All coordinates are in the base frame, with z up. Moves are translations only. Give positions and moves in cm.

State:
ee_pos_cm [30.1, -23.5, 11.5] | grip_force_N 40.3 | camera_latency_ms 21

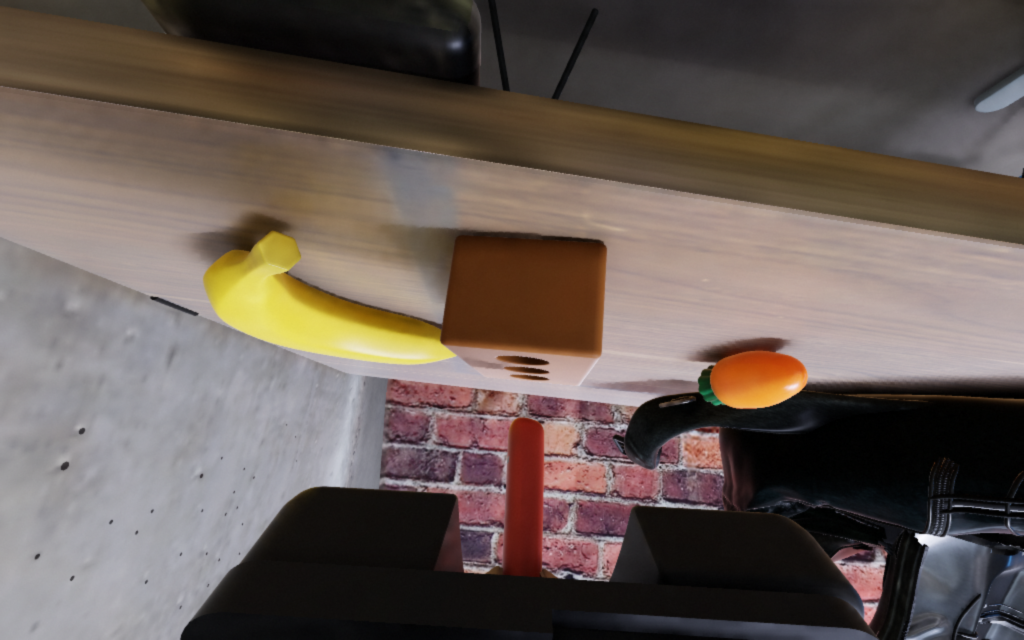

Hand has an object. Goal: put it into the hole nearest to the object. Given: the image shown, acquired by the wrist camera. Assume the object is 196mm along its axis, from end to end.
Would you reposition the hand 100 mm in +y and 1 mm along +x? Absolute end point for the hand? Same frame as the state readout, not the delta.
[30.2, -13.5, 11.5]
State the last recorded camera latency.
21 ms
